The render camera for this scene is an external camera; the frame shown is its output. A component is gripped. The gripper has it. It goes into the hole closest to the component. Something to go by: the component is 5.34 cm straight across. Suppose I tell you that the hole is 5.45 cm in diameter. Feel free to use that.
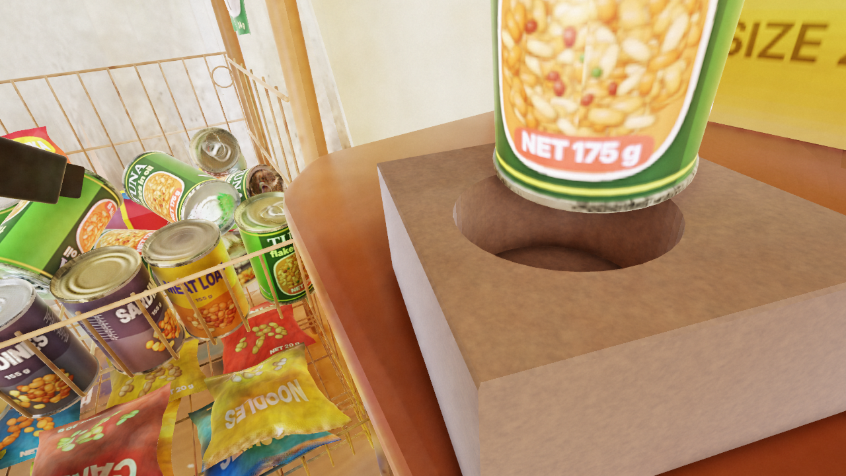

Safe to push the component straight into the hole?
Not yet. Tilt the component's top 8.6 deg farther from the camera, pivoting on its lower end. Move the component 5.4 mm left and 23.0 mm closer to the camera. Then slide it straight in.
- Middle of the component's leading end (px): (587, 158)
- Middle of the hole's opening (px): (560, 207)
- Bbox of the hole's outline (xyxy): [454, 166, 685, 271]
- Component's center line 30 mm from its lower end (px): (600, 48)
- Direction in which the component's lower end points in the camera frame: [0.15, 0.76, 0.63]
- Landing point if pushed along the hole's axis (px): (585, 173)
